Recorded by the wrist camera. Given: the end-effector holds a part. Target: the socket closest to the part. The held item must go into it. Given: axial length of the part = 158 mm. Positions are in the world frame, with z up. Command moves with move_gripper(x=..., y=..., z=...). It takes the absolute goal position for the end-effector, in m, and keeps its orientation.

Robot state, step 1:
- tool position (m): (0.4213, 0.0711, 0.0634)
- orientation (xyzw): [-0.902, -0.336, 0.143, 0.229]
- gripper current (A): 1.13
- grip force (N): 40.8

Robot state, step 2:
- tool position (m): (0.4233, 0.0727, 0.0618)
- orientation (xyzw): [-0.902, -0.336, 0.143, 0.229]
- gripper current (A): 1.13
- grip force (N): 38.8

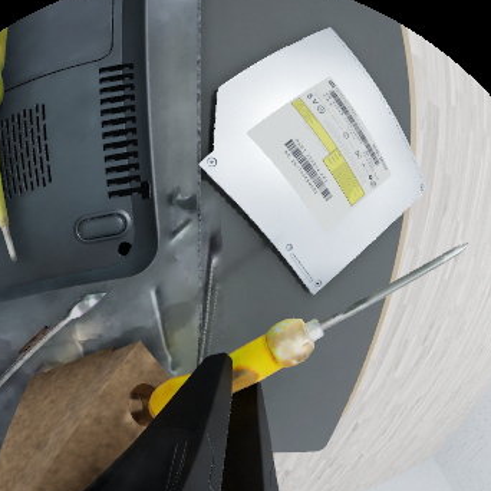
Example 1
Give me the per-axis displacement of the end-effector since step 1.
(0.0020, 0.0016, -0.0016)
